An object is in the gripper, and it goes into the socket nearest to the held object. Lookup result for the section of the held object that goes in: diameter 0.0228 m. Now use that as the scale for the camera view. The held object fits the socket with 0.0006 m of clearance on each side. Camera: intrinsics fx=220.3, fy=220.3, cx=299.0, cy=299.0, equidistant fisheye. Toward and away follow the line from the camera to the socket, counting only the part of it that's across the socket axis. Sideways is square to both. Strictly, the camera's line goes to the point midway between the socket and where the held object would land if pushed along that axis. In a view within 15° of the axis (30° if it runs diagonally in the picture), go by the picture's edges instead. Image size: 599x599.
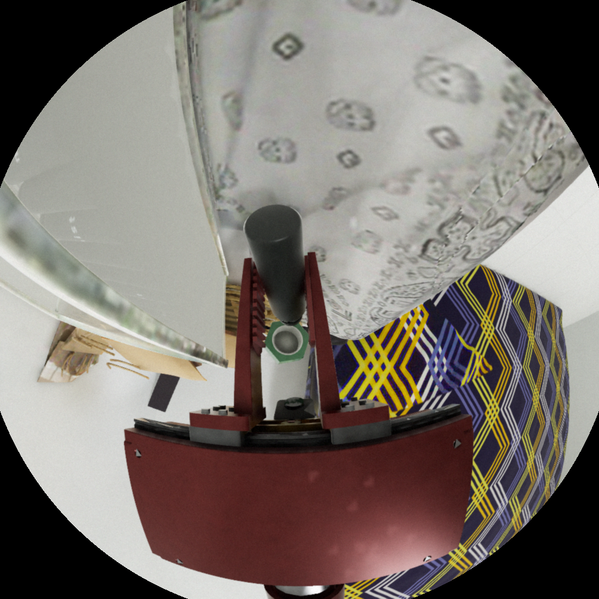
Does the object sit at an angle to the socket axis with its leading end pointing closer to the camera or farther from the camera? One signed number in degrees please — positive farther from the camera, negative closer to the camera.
-0.2
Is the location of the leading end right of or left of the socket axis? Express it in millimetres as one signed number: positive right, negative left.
-6.2
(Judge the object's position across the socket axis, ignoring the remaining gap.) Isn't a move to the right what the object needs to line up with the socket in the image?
Yes
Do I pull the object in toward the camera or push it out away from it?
Pull it in toward the camera, 8.1 mm.
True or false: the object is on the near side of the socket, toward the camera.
False
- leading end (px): (290,315)
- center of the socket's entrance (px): (287,339)
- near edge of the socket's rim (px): (281,352)
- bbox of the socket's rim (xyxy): [273, 326, 301, 353]
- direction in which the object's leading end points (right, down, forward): [0.06, 0.49, 0.87]
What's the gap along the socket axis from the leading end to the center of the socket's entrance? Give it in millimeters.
Can't tell exactly from nearly end-on: probably 30 to 50 mm. A look from the side would settle it.
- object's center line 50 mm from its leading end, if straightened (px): (304,284)
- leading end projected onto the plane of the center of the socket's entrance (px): (285,328)
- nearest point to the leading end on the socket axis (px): (293,329)
